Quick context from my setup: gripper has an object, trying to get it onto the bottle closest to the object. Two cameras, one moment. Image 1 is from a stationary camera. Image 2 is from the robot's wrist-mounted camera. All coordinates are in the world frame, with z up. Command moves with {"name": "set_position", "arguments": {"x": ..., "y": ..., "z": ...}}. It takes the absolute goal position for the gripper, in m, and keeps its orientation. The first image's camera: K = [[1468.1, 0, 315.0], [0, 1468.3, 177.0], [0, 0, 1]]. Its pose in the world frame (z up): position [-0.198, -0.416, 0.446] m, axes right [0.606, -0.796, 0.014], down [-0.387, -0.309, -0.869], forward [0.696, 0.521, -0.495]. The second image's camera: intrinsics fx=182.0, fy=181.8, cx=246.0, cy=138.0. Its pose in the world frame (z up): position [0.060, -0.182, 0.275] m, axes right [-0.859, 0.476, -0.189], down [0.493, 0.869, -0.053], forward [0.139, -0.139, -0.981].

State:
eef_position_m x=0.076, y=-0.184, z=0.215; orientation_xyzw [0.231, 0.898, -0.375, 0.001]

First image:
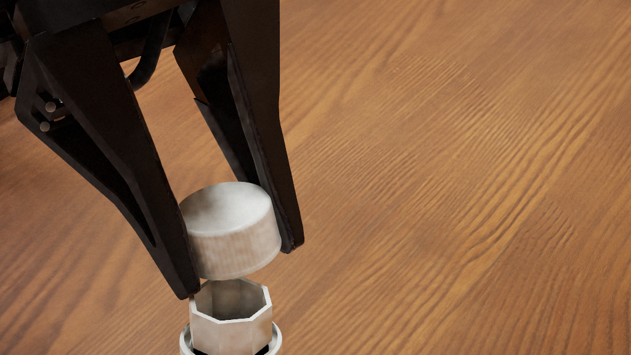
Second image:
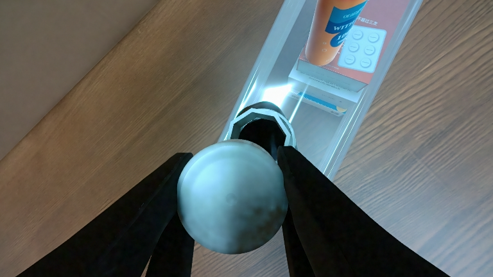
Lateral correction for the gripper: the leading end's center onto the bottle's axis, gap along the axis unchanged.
{"name": "set_position", "arguments": {"x": 0.064, "y": -0.194, "z": 0.215}}

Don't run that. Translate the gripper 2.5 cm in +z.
{"name": "set_position", "arguments": {"x": 0.076, "y": -0.184, "z": 0.240}}
